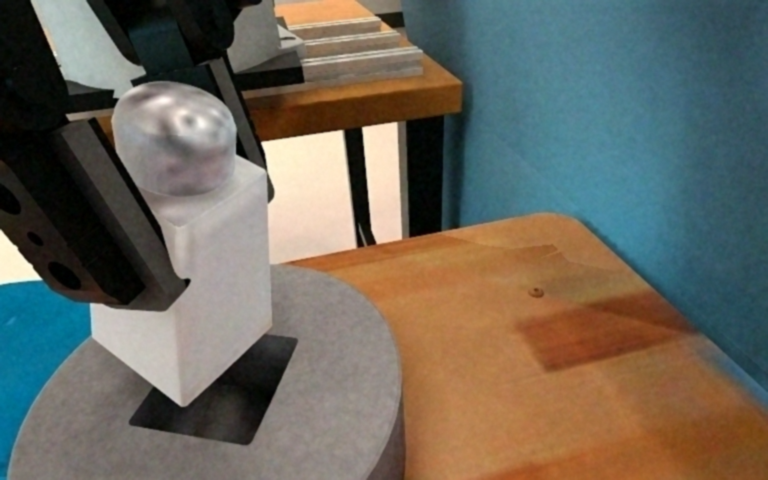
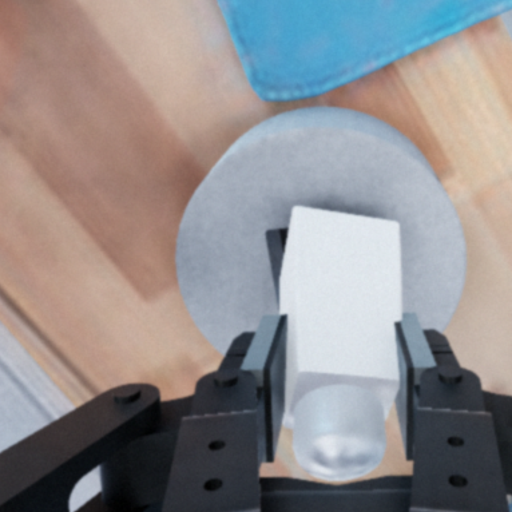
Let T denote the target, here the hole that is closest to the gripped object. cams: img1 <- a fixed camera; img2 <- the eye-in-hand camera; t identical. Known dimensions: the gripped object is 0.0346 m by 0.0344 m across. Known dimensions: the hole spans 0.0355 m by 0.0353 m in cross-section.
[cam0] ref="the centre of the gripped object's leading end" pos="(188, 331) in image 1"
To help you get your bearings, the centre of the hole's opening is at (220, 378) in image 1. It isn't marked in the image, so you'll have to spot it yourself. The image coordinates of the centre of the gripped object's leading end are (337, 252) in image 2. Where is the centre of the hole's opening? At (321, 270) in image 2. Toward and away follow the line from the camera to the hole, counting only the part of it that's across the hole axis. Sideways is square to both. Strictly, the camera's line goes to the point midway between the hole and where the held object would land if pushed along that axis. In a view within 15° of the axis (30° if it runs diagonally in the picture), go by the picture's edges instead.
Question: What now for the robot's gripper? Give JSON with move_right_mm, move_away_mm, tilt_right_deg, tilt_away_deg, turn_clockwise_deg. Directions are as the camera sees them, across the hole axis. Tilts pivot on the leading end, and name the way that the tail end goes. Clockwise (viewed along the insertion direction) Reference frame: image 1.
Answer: {"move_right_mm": 2.7, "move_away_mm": -12.8, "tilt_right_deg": -11, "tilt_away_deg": 14, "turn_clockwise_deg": -18}

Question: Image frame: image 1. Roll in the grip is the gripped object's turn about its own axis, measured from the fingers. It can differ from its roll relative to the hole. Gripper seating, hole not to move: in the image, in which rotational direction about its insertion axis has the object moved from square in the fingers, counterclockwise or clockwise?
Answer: Clockwise
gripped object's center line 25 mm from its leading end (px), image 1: (184, 272)
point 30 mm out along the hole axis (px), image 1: (187, 302)
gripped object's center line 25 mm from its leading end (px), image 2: (337, 309)
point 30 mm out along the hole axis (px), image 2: (318, 314)
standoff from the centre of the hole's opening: 10 mm
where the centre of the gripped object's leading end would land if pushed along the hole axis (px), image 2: (337, 240)
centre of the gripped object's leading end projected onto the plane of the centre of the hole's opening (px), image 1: (198, 354)

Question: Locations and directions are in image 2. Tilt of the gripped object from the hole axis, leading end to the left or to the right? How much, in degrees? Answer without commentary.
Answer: left, 1 deg
